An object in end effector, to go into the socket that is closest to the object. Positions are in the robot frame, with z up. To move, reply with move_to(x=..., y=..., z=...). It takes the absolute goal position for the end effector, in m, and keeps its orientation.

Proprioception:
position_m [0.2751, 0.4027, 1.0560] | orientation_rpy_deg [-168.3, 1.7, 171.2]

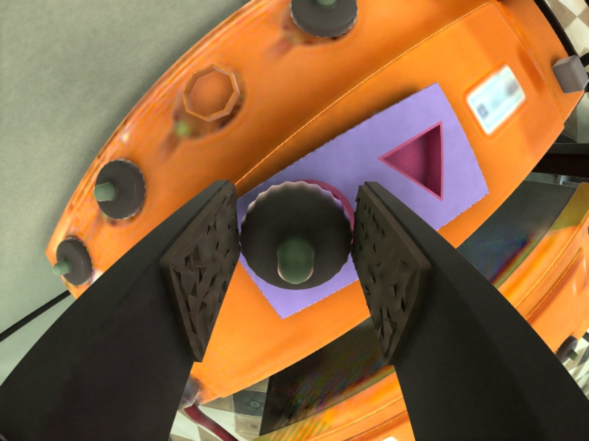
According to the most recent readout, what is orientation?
[-168.3, 1.7, 171.2]

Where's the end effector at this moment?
[0.2751, 0.4027, 1.0560]

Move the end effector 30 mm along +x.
move_to(x=0.3051, y=0.4027, z=1.0560)
